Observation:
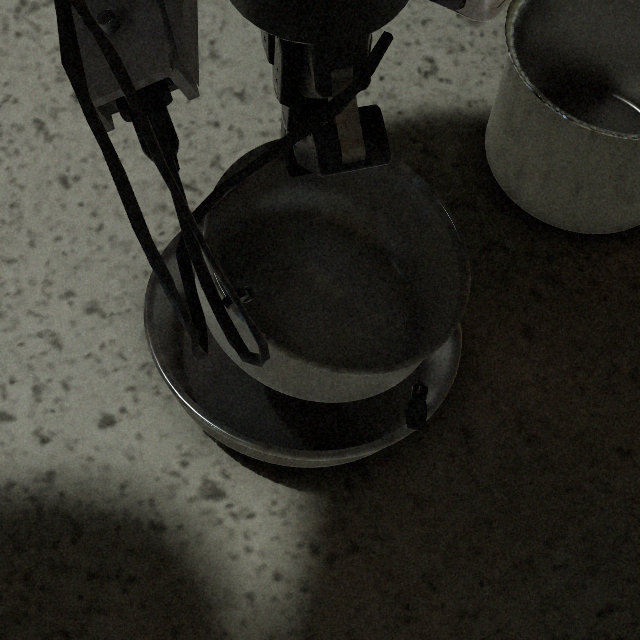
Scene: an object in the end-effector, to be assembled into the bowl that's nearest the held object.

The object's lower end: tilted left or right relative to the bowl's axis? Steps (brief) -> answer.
Lower end at (308, 303)
30 mm back along its center line: (330, 266)
If it were straight, that would be at (319, 261)
The difference has a component of 12.0 px right
At about 2.48 px/mm, that's 12.0 / 2.48 = 4.8 mm
Its top leans asin(4.8 / 30) = 9° that way, so its lower end points left
=> left
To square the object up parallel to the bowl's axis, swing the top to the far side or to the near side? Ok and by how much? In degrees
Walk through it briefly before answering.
If it were straight, the object would be seen about 36° from end-on
It's seen about 35° from end-on
Its top leans 36 - 35 = 1° to the near side, so its lower end points to the far side
=> 1 degree to the far side
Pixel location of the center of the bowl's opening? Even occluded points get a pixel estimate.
(304, 320)
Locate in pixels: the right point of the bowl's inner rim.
(452, 359)
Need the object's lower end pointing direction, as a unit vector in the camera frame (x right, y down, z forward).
[-0.30, 0.49, 0.82]
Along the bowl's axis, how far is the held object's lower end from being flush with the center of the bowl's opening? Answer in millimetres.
11.8 mm
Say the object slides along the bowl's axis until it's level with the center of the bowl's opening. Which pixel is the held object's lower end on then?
(304, 319)
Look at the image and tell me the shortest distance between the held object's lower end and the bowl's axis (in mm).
0.4
